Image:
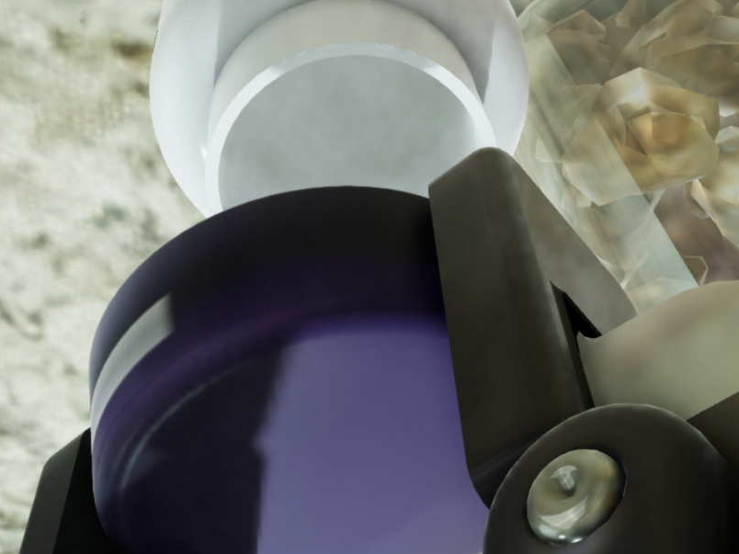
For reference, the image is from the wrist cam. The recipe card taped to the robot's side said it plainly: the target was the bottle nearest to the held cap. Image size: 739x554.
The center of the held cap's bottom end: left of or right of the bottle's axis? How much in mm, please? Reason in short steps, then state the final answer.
Leading end at (312, 354), bottle at (352, 181)
Gap along the axis ≈ 32.9 mm
Pushed straight on, it lands at (300, 185)
Its miss has a component of 51.5 px left
Scale that way ≈ 8.66 px/mm
Offset = 51.5 / 8.66 = 5.9 mm
Answer: left, 5.9 mm
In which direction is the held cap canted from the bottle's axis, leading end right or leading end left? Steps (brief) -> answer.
Leading end at (312, 354)
10 mm back along its center line: (333, 440)
If it were straight, that would be at (316, 425)
The difference has a component of 14.3 px right
At about 11.91 px/mm, that's 14.3 / 11.91 = 1.2 mm
Its rear end leans asin(1.2 / 10) = 7° that way, so its leading end points left
Answer: left
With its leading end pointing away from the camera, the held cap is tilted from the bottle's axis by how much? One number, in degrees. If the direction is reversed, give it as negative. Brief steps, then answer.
Leading end at (312, 354)
10 mm back along its center line: (333, 440)
If it were straight, that would be at (316, 425)
The difference has a component of 18.6 px farther from the camera
At about 9.24 px/mm, that's 18.6 / 9.24 = 2.0 mm
Its rear end leans asin(2.0 / 10) = 12° that way, so its leading end points closer to the camera
Answer: -12
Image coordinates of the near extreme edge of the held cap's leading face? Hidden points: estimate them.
(295, 185)
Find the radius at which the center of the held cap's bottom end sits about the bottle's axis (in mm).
5.9 mm
